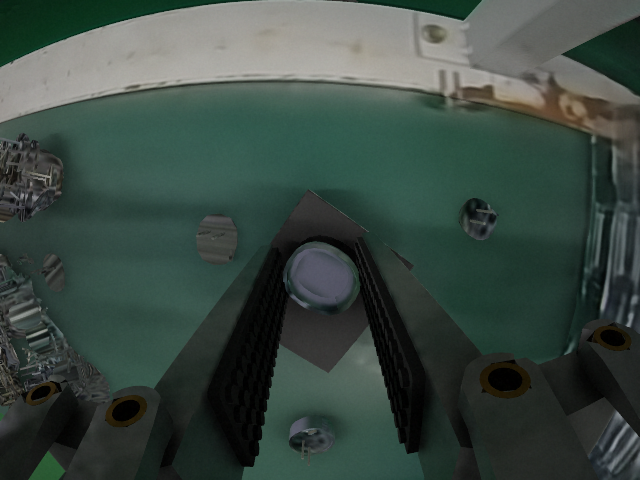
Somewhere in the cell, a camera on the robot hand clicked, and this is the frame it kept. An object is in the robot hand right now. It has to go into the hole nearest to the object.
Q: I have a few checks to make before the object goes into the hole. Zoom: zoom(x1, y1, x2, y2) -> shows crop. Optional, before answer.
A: zoom(230, 200, 370, 340)
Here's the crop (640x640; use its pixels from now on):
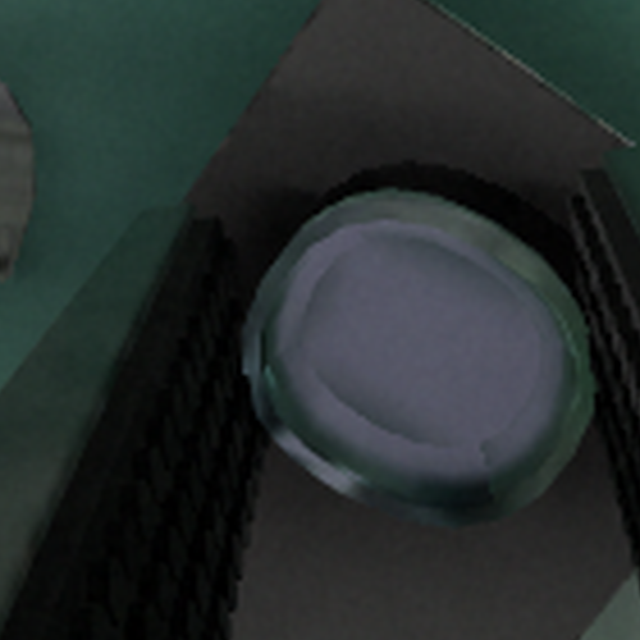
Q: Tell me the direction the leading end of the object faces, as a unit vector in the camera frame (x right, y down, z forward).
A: [0.02, -0.07, 1.00]
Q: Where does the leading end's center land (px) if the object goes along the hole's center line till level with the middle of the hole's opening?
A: [421, 325]
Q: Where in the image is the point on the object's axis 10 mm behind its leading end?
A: [420, 361]
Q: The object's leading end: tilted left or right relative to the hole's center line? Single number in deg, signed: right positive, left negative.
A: +2
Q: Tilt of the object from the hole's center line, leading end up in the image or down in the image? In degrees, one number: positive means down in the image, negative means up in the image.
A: +5
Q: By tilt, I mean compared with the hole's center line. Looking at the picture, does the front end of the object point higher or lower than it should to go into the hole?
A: lower
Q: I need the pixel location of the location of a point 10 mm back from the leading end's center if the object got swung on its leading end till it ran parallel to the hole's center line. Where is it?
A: [424, 371]
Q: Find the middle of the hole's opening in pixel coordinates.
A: [440, 319]
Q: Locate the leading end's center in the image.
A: [422, 337]
